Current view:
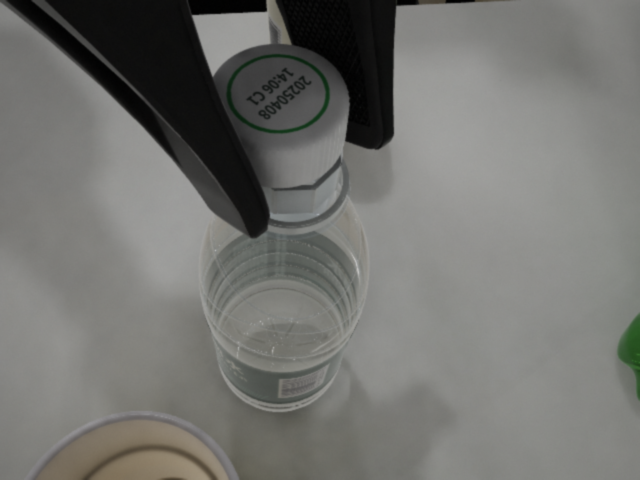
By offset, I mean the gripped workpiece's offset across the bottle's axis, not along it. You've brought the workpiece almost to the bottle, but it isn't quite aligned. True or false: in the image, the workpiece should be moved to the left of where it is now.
False
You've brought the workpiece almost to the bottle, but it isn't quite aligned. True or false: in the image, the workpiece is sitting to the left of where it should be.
True
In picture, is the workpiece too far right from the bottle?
No
